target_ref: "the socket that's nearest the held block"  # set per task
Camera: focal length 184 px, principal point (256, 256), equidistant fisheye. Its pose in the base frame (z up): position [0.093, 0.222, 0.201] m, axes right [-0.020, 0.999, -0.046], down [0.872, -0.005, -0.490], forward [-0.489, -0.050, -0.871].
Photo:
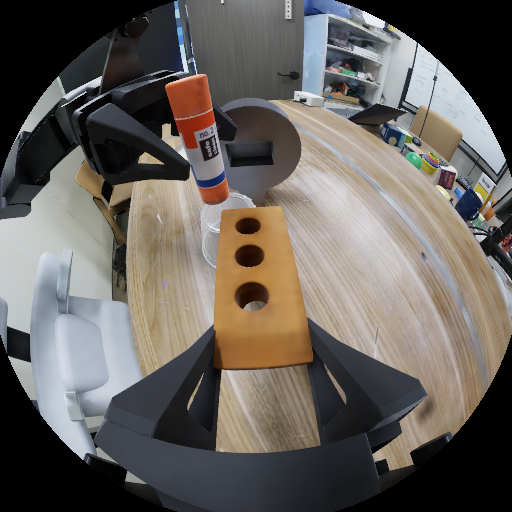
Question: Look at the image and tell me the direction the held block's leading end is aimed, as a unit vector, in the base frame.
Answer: [-0.99, -0.08, -0.13]
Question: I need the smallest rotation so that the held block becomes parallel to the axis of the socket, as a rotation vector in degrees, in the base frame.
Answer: [0, 7, -1]
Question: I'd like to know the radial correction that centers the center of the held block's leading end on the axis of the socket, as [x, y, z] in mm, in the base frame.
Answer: [0.0, 0.4, 13.2]
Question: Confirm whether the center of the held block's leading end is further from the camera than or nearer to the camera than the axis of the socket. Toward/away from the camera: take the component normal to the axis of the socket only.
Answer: further
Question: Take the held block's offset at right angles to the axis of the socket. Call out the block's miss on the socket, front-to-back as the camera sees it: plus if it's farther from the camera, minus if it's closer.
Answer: +13.2 mm
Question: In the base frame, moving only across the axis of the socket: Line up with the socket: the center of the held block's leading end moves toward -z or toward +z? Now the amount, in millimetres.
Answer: +z, 13.2 mm
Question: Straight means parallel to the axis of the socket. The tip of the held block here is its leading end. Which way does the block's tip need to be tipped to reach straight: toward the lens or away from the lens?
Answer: Toward the lens, by 7°.
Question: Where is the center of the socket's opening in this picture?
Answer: (250, 154)
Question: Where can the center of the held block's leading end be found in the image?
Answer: (253, 220)
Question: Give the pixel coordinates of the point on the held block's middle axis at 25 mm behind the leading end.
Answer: (254, 241)
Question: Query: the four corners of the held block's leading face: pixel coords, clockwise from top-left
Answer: (221, 209), (283, 205), (281, 230), (226, 233)
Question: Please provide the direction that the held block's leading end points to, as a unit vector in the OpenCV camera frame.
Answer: [-0.05, -0.80, 0.60]
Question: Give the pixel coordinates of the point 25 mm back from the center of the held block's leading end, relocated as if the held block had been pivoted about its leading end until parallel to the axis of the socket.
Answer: (254, 243)
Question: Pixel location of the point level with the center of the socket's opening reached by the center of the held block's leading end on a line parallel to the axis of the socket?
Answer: (250, 163)
